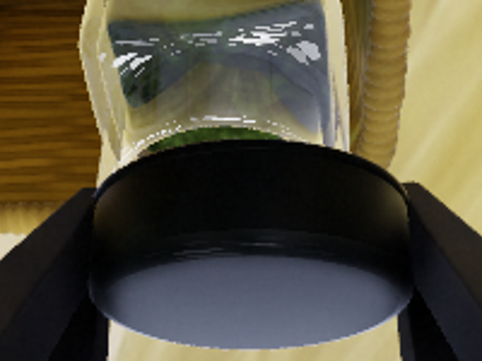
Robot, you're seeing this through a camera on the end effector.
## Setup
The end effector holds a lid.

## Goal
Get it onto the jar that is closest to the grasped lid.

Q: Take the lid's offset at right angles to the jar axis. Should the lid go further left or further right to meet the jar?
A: left
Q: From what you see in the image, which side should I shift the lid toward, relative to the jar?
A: The left
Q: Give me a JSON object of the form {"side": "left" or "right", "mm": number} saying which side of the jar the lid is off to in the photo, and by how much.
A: {"side": "right", "mm": 4.0}
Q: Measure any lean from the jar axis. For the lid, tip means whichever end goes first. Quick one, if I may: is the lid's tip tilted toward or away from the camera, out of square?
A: Toward
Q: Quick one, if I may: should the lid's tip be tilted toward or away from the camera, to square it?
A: Away
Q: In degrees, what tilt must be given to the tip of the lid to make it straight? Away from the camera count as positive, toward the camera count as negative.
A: +14.6°
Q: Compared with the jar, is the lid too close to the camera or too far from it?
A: Too close
